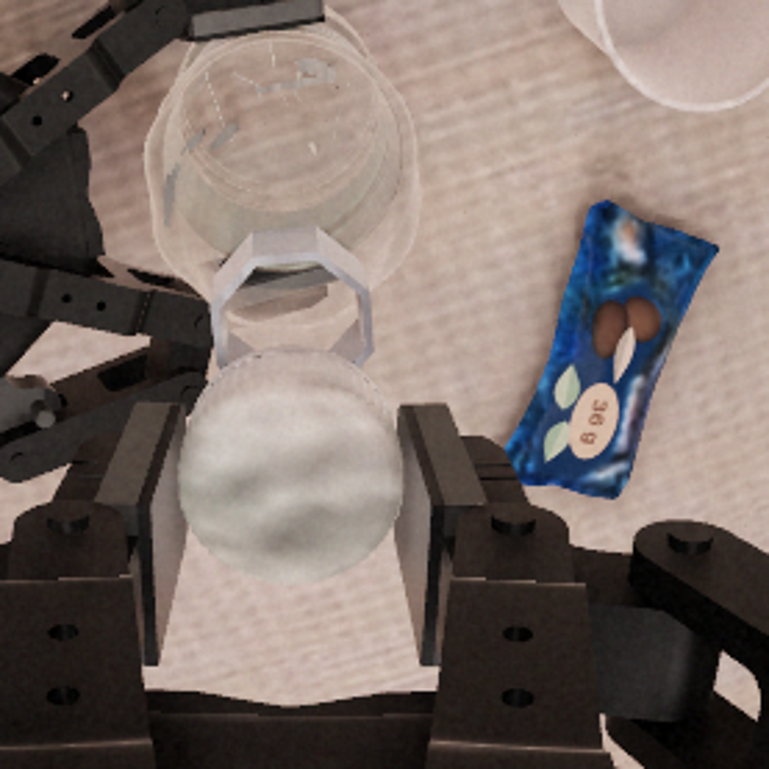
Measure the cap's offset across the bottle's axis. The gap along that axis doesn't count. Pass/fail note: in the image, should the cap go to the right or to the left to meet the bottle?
To the right
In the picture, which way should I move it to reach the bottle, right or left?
right
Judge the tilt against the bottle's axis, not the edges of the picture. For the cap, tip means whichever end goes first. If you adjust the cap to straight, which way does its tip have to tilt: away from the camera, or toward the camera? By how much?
Toward the camera, 7.0 degrees
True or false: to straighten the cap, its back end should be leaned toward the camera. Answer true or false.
false
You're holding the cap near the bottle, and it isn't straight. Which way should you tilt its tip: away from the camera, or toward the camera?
toward
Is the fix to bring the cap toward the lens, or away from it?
Toward the lens, 15.0 mm.
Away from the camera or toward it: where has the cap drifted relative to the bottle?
Away from it
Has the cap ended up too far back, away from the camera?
Yes
